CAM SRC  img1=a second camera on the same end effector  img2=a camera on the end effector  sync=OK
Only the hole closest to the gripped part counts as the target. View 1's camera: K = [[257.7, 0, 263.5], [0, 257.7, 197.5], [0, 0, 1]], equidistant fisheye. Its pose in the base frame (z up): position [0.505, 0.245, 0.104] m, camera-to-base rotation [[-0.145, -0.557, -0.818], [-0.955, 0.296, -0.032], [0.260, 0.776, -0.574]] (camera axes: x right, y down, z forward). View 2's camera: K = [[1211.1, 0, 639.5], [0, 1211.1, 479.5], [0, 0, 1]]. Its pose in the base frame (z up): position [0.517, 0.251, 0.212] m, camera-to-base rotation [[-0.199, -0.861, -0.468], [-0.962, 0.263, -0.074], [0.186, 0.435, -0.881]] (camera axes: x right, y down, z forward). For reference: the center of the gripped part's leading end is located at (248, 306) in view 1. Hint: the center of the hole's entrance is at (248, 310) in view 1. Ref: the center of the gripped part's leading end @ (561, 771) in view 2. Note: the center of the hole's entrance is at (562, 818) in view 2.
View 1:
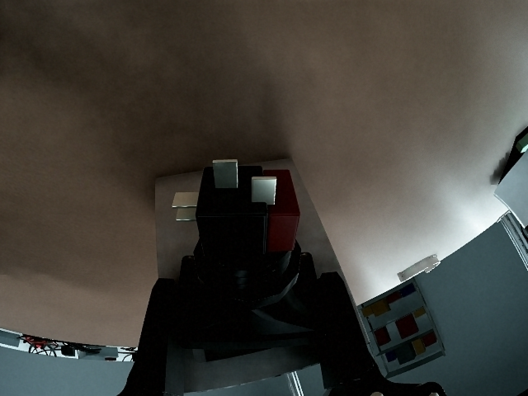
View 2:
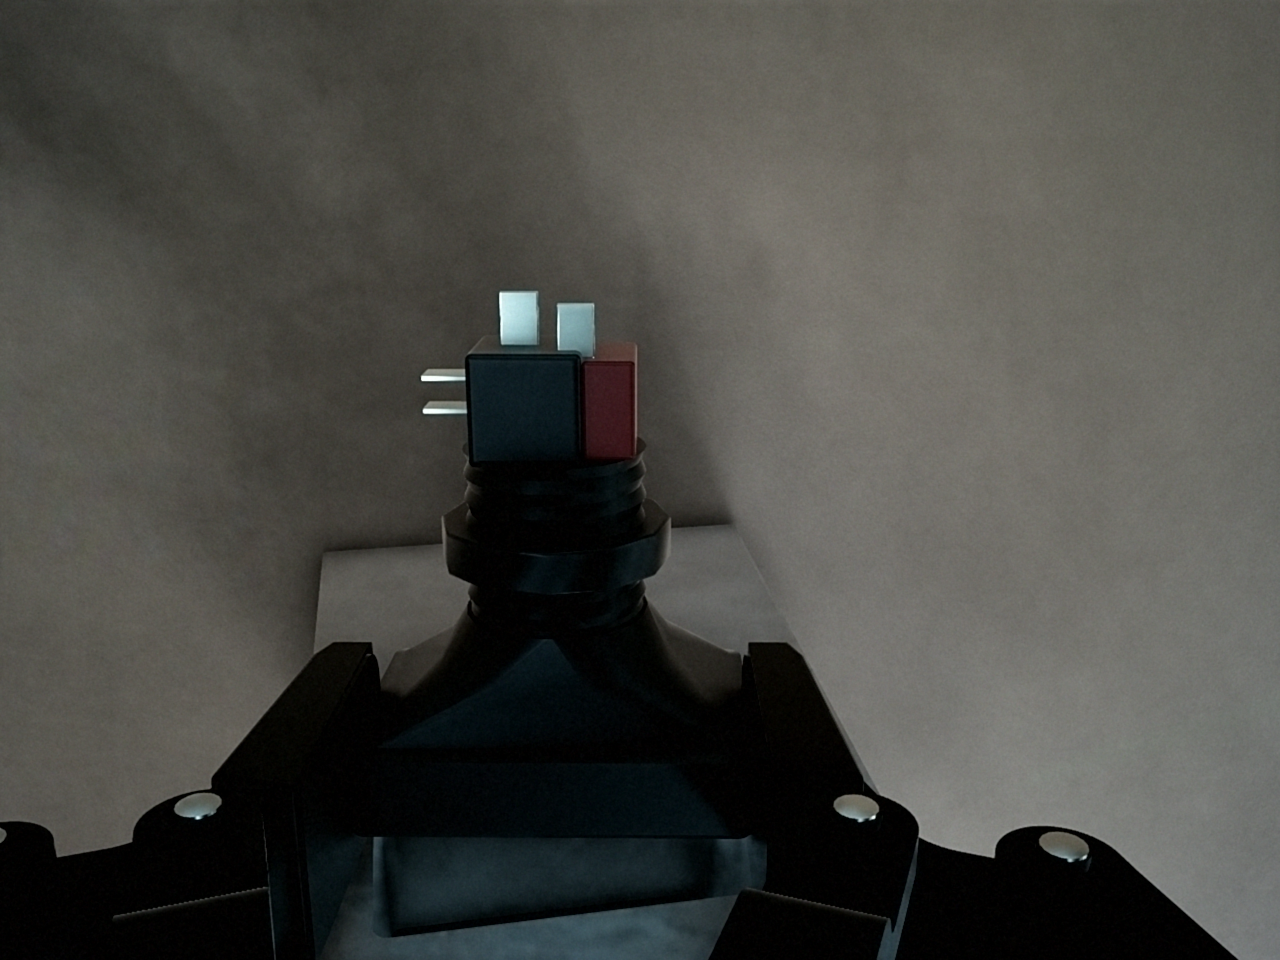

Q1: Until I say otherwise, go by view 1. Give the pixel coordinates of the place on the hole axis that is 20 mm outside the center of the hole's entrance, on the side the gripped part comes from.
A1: (249, 298)

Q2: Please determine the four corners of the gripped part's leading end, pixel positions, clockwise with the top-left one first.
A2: (187, 269), (306, 266), (321, 343), (180, 348)

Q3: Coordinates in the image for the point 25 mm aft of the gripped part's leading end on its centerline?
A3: (247, 273)

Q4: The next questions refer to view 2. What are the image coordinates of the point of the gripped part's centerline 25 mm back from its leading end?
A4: (557, 598)

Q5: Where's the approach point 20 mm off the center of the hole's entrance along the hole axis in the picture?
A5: (561, 700)

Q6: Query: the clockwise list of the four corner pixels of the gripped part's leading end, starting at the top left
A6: (401, 713), (738, 714), (757, 842), (344, 840)

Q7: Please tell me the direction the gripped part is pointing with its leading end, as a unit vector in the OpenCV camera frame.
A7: [0.00, 0.96, 0.26]

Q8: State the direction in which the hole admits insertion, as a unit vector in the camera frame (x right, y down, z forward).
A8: [-0.02, 0.90, 0.44]

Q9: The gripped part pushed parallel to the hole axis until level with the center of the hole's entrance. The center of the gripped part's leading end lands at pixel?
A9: (561, 820)

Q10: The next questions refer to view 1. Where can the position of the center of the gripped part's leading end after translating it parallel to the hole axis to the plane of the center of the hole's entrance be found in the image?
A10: (248, 311)

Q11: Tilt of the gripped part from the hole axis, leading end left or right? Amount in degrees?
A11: 2° right

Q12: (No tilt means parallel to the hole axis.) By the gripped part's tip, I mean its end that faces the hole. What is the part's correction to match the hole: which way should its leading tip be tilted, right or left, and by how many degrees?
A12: Left, 2 degrees

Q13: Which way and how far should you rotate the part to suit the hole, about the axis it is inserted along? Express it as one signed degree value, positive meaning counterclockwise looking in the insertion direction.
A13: +11°

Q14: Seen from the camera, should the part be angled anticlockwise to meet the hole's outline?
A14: Yes

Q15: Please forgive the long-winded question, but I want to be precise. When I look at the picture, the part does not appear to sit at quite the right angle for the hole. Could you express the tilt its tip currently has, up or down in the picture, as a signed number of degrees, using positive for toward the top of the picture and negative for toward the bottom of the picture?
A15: -11°

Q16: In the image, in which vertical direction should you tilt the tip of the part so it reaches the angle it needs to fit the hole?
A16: Up

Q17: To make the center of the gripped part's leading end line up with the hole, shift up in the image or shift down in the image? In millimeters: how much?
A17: 0 mm

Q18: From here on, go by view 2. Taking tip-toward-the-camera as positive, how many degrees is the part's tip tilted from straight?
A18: 11 degrees

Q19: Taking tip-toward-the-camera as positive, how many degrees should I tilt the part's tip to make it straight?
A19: -11 degrees
